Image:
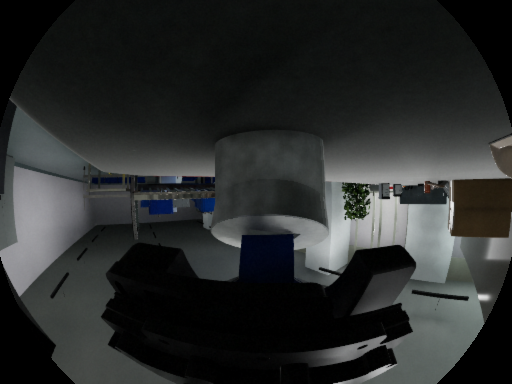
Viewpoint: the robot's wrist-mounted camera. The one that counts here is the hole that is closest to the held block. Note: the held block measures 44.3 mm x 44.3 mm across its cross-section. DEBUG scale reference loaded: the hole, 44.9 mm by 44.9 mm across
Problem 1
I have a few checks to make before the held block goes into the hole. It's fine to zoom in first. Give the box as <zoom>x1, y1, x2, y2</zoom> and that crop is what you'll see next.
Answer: <zoom>210, 210, 320, 320</zoom>
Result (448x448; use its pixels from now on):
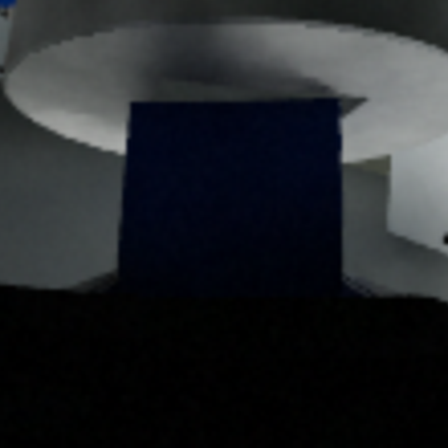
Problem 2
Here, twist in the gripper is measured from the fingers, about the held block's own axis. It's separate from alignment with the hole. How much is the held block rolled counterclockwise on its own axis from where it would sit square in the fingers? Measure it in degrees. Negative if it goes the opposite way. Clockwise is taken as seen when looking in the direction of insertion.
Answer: +8.1
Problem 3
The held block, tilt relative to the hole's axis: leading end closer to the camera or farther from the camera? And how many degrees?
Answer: 0.1 deg farther
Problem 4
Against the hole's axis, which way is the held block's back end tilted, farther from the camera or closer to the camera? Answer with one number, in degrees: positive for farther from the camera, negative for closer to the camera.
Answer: -0.1
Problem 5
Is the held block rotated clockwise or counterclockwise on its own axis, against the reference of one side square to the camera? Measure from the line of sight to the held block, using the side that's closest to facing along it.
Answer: counterclockwise
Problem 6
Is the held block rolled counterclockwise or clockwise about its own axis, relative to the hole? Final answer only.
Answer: counterclockwise
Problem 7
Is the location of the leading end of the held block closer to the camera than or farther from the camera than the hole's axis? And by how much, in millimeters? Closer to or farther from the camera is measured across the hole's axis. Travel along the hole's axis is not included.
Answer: Hard to tell from this view: somewhere between 1 mm closer and 13 mm farther. I'd look again from closer, or from another side.
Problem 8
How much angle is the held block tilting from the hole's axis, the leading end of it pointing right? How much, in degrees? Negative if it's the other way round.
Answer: -0.6
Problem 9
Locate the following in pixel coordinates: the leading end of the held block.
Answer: (245, 129)
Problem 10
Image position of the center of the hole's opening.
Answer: (242, 117)
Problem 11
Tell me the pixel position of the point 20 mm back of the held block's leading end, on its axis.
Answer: (243, 213)
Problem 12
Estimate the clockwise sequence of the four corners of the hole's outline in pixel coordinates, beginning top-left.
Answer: (163, 75), (371, 97), (302, 147), (134, 130)
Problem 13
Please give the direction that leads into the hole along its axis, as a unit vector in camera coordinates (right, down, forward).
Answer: [0.06, -0.85, 0.52]
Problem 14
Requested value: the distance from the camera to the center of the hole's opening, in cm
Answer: 17.4 cm
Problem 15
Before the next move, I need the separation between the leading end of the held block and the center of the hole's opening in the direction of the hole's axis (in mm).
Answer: 3
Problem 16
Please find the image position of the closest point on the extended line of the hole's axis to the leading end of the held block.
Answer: (242, 128)
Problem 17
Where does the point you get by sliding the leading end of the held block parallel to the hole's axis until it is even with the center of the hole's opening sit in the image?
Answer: (245, 118)
